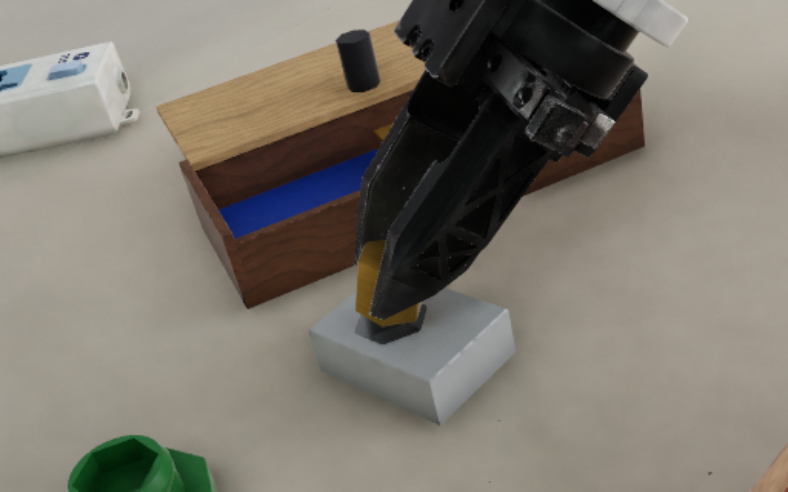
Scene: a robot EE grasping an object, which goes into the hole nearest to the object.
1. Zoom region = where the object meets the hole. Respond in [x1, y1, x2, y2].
[300, 260, 460, 420]
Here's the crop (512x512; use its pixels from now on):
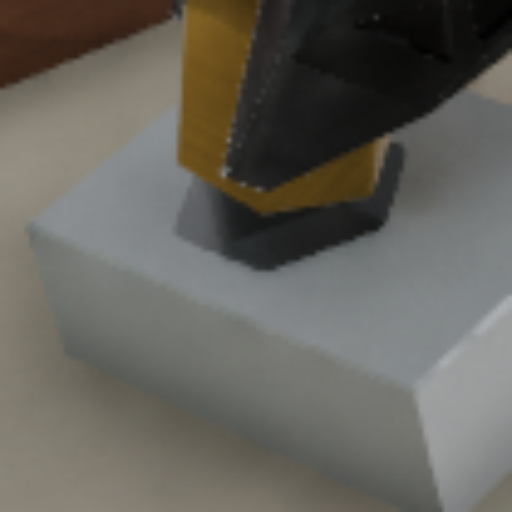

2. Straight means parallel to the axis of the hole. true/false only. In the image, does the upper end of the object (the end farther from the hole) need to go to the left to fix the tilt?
true

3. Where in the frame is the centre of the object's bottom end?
x=284, y=152

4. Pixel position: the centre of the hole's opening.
x=290, y=190

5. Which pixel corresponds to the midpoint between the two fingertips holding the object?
x=240, y=112

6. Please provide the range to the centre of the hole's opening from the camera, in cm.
33.4 cm

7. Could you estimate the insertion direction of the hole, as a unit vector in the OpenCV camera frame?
[0.20, 0.82, 0.54]

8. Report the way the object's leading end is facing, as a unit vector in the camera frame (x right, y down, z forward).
[-0.06, 0.84, 0.54]

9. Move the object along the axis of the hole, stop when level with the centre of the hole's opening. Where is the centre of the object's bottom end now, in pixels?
x=293, y=190
